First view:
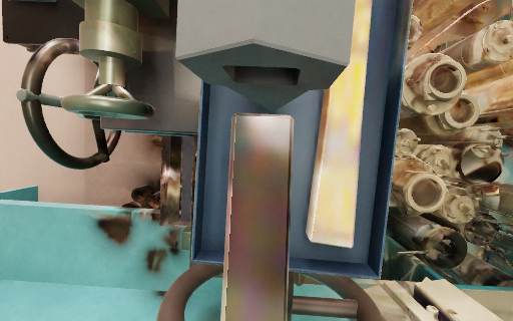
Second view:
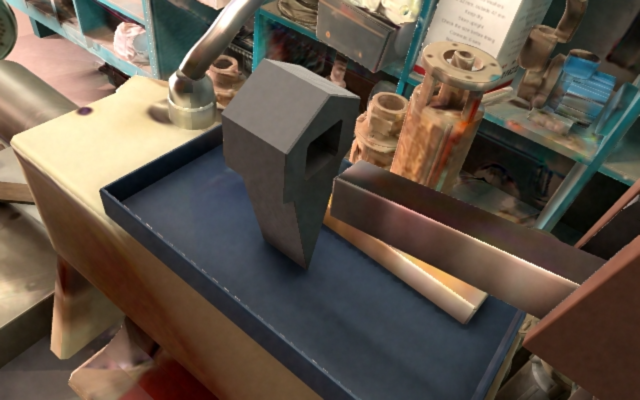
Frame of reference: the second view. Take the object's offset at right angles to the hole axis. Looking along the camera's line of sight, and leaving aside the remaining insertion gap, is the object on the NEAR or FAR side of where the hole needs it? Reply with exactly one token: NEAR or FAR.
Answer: FAR
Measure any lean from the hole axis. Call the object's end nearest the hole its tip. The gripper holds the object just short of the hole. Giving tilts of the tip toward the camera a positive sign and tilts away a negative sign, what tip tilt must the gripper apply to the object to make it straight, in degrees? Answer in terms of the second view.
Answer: +5°
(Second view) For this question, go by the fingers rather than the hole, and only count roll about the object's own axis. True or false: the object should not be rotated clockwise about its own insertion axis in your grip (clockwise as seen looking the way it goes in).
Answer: True
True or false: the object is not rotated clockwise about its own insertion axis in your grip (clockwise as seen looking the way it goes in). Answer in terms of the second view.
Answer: False
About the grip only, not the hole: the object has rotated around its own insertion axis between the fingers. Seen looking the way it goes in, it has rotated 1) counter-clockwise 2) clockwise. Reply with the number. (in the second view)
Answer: 2
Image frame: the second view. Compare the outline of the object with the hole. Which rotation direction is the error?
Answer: Clockwise
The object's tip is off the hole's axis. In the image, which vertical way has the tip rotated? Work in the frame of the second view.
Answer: Down
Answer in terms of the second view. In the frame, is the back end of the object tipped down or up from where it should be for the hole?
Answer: up
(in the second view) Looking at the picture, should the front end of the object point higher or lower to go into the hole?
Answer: higher
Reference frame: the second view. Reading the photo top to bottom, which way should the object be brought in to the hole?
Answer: Toward the top
